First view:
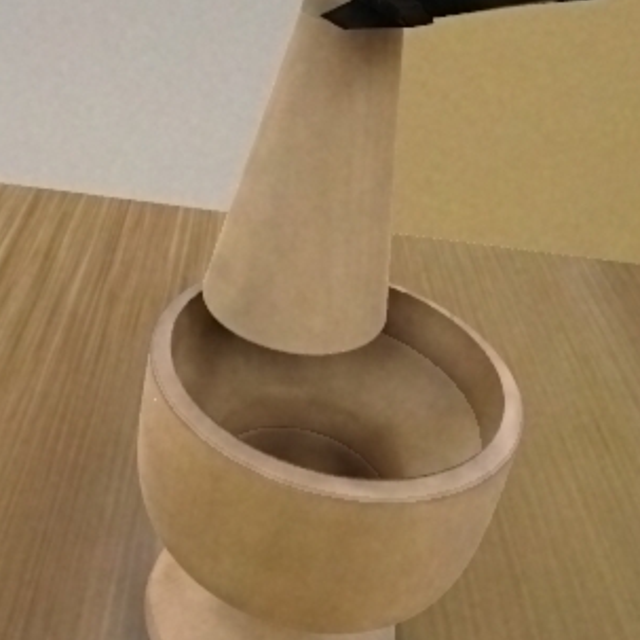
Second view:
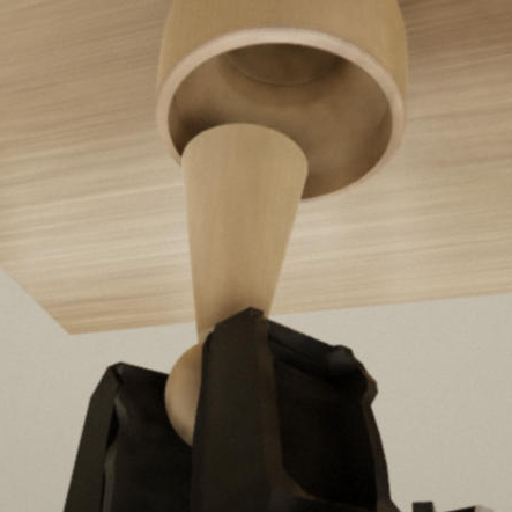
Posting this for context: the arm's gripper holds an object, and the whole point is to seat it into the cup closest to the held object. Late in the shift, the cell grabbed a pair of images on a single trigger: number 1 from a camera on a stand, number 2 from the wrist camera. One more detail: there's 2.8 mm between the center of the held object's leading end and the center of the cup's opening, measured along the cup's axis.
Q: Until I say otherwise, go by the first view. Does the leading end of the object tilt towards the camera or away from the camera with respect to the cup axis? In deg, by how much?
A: 0°

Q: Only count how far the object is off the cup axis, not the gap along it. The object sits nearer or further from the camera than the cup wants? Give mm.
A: Further, 7.5 mm.

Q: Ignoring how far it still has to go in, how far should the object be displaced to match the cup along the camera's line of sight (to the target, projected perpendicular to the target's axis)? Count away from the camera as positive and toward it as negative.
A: -7.5 mm

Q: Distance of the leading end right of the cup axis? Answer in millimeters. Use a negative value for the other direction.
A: -6.8

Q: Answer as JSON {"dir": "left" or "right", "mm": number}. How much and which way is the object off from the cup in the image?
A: {"dir": "left", "mm": 6.8}
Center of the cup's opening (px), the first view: (331, 359)
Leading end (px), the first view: (292, 299)
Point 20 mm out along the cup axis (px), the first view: (366, 227)
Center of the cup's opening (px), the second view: (278, 129)
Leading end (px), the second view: (244, 166)
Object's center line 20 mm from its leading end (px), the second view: (237, 250)
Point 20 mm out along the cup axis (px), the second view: (274, 214)
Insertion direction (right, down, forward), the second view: [0.07, -0.88, 0.47]
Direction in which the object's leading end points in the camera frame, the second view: [0.08, -0.88, 0.47]
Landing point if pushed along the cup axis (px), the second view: (245, 155)
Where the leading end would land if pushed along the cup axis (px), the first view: (288, 316)
